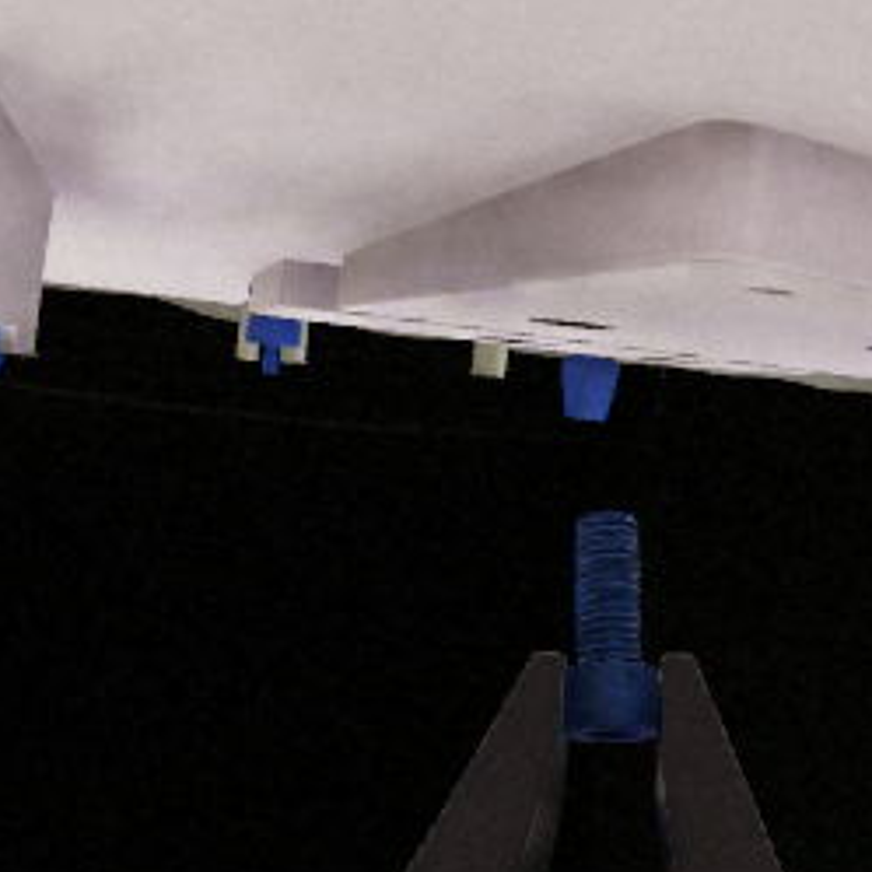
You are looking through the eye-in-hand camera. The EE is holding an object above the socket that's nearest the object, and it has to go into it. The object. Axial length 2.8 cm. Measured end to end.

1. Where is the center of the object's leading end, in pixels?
(607, 522)

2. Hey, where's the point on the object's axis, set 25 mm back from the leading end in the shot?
(610, 710)

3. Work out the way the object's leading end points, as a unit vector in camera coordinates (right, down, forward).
[0.00, -0.86, 0.51]

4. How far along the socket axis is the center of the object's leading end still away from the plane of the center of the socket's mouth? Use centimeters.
2.52 cm

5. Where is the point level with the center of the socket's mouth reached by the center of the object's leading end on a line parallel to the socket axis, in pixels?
(628, 330)

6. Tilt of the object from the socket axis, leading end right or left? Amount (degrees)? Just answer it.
Left, 6.4°

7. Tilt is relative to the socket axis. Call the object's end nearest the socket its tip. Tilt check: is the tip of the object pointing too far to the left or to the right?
left

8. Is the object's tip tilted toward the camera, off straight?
No.

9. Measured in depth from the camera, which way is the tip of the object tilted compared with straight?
Away from the camera

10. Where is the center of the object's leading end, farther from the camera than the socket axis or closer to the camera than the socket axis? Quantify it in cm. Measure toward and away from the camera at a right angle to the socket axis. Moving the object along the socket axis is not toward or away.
Hard to tell from this view: probably between 2.60 cm closer and 0.30 cm farther. I'd look again from closer, or from another side.
